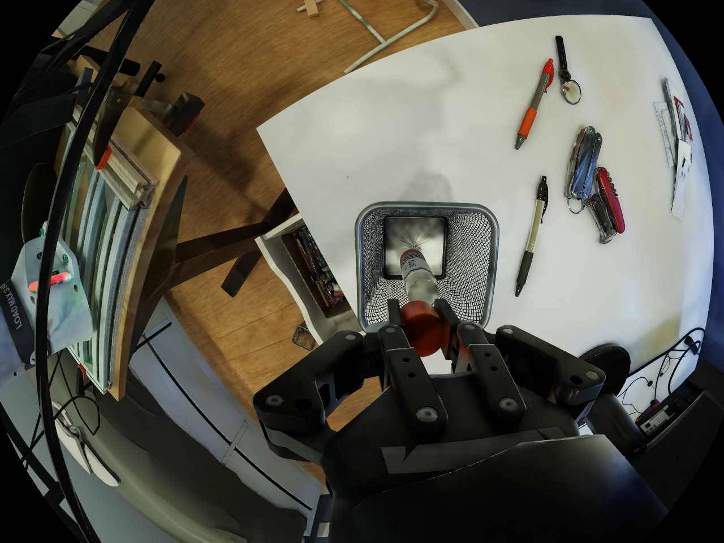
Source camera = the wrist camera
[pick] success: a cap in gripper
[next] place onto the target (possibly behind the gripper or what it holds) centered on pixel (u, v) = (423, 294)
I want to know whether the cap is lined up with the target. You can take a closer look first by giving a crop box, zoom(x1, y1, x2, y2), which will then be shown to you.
zoom(360, 280, 460, 380)
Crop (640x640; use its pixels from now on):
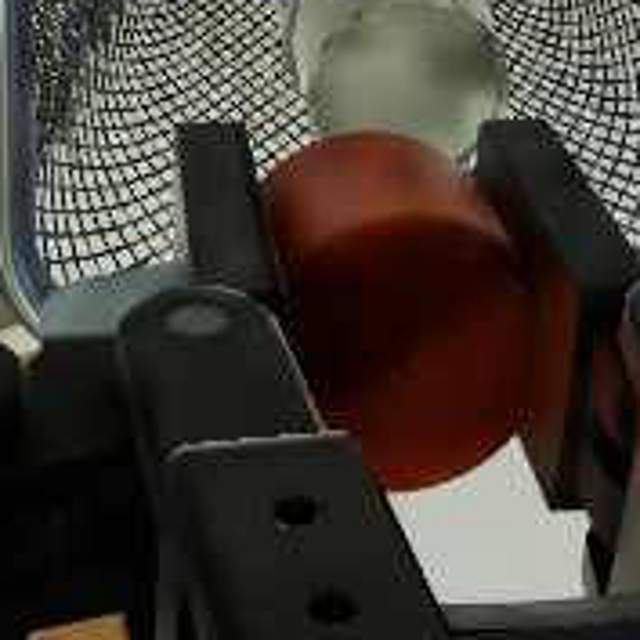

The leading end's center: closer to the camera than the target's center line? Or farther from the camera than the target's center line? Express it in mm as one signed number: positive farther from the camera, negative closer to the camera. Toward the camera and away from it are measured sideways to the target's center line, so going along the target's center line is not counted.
3.9

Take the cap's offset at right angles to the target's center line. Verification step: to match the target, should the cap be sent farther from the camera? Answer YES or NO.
NO

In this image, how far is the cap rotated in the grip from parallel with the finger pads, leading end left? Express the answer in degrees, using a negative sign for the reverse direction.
0

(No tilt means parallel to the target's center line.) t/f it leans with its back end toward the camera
true

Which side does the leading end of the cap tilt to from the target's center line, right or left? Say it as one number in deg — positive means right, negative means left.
-5

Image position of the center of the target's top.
(408, 95)

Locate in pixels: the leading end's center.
(361, 260)

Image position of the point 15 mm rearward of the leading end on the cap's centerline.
(387, 321)

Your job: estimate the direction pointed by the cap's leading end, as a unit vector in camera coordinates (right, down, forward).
[0.03, -0.20, 0.98]

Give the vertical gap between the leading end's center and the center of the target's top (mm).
28.9

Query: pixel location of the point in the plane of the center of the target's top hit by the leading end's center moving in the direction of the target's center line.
(338, 146)

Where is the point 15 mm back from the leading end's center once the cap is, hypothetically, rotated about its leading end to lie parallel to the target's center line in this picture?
(375, 334)
